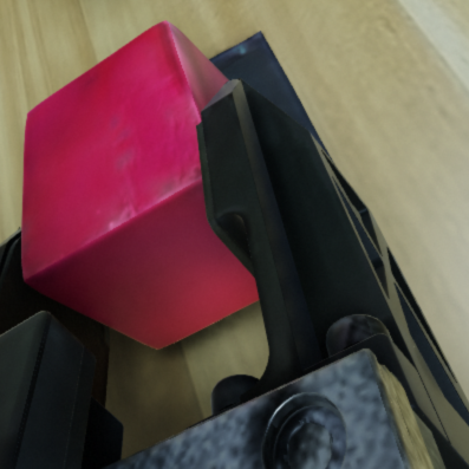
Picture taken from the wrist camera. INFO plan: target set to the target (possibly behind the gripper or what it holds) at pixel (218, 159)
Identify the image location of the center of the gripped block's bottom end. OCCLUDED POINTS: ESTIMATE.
[216, 223]
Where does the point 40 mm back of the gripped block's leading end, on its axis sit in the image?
[102, 134]
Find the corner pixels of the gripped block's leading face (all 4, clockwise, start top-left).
[133, 191], [264, 114], [331, 268], [159, 354]
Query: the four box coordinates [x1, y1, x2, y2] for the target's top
[110, 25, 367, 317]
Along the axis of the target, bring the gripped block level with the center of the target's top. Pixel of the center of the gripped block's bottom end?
[230, 230]
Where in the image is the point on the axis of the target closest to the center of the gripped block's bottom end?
[203, 150]
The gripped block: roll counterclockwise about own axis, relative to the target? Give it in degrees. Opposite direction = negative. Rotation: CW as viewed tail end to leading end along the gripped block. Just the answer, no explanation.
+1
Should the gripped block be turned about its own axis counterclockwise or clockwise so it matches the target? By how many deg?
Clockwise, 1°
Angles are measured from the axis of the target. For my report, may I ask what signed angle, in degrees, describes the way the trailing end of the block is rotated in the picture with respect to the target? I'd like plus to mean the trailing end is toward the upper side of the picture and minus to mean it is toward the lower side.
+8°
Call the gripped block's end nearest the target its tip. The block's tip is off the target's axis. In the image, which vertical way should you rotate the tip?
Up
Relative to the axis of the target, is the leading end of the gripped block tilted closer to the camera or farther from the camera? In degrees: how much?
Closer, 13°
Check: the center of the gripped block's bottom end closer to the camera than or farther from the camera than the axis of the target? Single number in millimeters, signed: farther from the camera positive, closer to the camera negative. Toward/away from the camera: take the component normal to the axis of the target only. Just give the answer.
-10.6
